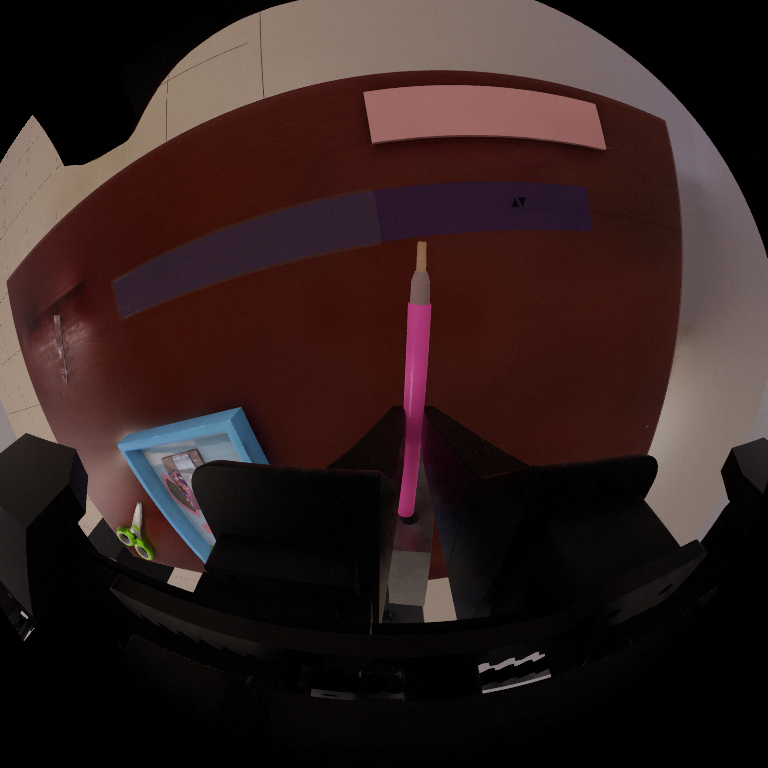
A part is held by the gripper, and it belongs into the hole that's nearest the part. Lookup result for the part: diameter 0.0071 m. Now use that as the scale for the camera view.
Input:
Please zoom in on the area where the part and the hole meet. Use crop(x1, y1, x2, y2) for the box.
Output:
crop(360, 440, 460, 540)
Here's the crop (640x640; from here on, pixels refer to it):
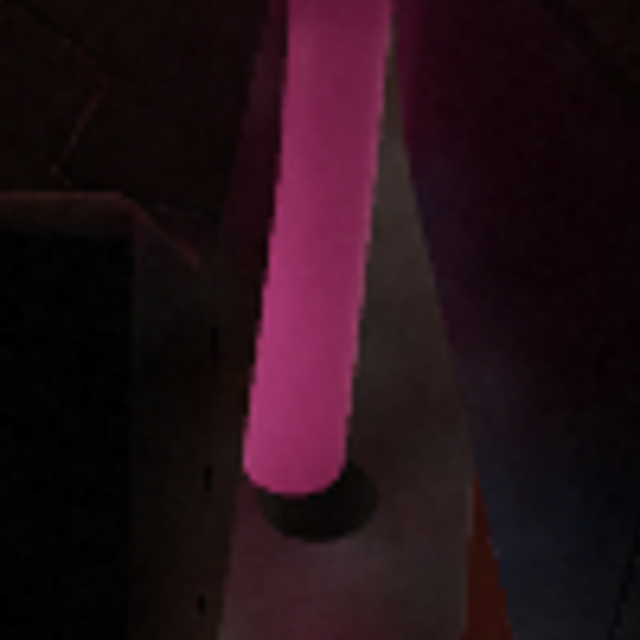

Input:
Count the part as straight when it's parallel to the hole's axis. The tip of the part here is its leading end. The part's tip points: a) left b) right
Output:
a

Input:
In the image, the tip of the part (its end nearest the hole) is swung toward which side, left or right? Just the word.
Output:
left

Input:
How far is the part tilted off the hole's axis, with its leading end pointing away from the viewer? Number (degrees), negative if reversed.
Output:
0.6

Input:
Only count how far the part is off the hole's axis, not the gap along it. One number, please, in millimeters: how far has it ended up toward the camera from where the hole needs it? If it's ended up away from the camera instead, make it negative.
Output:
-2 mm

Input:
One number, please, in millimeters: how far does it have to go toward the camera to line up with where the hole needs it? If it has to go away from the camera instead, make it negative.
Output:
+2 mm
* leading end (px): (292,456)
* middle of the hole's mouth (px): (318,497)
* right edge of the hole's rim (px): (378,497)
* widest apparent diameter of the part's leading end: 103 px
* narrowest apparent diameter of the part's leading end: 74 px
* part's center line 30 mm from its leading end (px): (320,125)
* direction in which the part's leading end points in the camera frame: [-0.02, 0.91, 0.41]
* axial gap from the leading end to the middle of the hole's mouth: 2 mm
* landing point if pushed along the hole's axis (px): (292,476)
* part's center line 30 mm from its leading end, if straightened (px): (293,122)
